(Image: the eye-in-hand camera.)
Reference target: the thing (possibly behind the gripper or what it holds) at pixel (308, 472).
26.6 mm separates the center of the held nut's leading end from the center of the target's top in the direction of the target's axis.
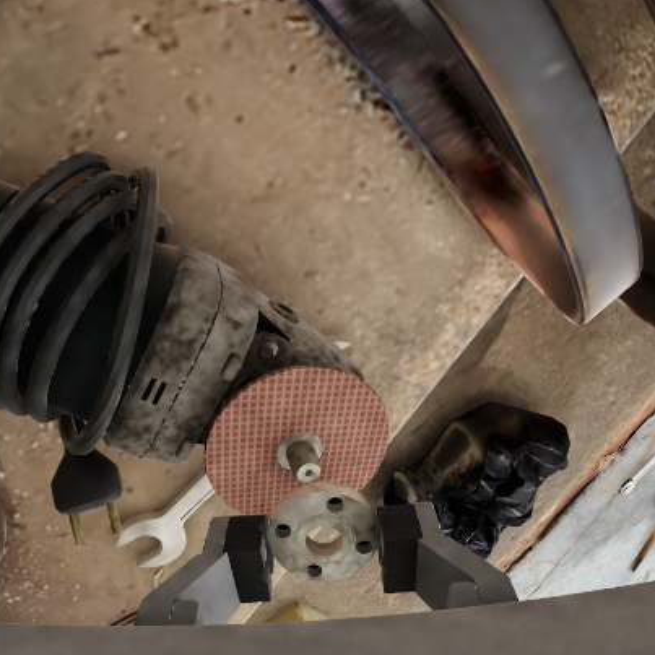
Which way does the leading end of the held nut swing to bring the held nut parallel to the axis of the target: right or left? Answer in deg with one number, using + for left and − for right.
+12
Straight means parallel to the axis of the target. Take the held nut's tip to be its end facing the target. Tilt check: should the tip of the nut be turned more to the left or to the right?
left
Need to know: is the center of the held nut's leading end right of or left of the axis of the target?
Left
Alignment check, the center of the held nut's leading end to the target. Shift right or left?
Right
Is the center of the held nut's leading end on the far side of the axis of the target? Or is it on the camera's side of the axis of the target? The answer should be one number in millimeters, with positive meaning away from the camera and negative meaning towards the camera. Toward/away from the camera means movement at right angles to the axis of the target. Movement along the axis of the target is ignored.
-3
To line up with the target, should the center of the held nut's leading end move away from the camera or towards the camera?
Away
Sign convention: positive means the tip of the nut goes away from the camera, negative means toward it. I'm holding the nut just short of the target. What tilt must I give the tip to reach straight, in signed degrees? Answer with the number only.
-15
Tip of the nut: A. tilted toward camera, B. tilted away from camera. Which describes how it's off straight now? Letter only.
B
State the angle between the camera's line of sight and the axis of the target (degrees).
42
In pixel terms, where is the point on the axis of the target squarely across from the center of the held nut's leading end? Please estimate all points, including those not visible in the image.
x=333, y=531
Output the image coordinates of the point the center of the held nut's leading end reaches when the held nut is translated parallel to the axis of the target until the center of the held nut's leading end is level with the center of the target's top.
x=300, y=469
